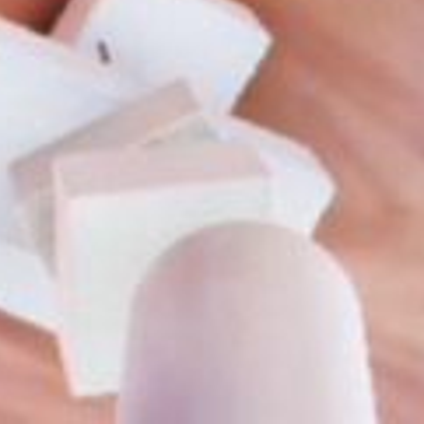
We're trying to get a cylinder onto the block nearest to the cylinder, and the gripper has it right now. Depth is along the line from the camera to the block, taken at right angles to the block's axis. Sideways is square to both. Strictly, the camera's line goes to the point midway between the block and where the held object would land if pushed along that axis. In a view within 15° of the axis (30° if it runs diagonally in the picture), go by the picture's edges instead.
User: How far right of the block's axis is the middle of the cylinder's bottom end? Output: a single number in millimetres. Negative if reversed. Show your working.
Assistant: Leading end at [245, 325], block at [174, 287]
Gap along the axis ≈ 15.3 mm
Pushed straight on, it lands at [218, 269]
Its miss has a component of 47.2 px right
Scale that way ≈ 7.33 px/mm
Offset = 47.2 / 7.33 = 6.4 mm
Final answer: 6.4
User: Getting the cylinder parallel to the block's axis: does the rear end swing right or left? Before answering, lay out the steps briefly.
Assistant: Leading end at [245, 325]
10 mm back along its center line: [244, 367]
If it were straight, that would be at [264, 365]
The difference has a component of 19.9 px left
At about 8.19 px/mm, that's 19.9 / 8.19 = 2.4 mm
Its rear end leans asin(2.4 / 10) = 14° that way, so its leading end points right
Final answer: Right
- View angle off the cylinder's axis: 30°
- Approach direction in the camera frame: [-0.25, -0.19, 0.95]
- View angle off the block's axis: 30°
